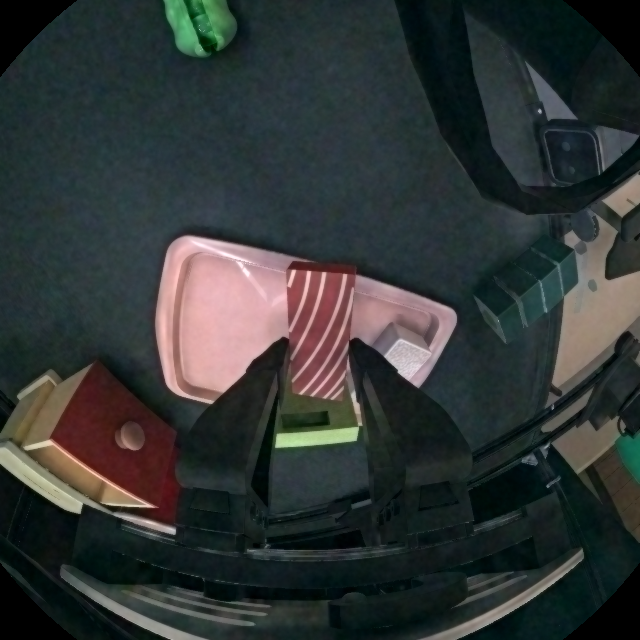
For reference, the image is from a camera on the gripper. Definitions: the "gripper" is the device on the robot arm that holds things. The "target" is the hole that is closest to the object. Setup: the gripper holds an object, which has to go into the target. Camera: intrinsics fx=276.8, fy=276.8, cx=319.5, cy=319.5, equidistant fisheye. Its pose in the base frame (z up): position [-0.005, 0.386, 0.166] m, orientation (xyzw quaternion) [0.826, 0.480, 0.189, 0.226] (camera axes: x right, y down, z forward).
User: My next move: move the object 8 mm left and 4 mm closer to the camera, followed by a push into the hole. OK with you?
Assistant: No. Turn the object 16.1° counterclockwise, as seen from its rear end. Then make that move, and guide it straight in.
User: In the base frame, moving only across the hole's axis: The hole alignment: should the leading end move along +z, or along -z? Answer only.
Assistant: +z
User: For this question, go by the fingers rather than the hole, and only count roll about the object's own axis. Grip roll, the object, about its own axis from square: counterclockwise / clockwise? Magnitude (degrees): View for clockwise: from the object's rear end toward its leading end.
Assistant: 10.7° clockwise
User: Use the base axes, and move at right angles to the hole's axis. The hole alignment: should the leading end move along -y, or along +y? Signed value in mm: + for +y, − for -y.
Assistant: -7
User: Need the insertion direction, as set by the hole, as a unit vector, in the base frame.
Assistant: [0.88, -0.47, 0.00]
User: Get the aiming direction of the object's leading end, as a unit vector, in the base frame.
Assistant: [0.87, -0.49, 0.00]
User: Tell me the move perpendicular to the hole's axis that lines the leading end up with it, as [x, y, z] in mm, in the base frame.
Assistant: [-3.9, -7.4, 3.7]
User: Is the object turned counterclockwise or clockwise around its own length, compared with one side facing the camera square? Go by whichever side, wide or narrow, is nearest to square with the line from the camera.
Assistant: clockwise
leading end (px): x=318, y=391
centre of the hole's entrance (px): x=305, y=419
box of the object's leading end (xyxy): [292, 382, 344, 401]
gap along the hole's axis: 21 mm
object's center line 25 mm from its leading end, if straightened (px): x=318, y=357
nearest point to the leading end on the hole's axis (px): x=303, y=397
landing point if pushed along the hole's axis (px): x=318, y=413
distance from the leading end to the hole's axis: 9 mm
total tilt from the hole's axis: 1.3°
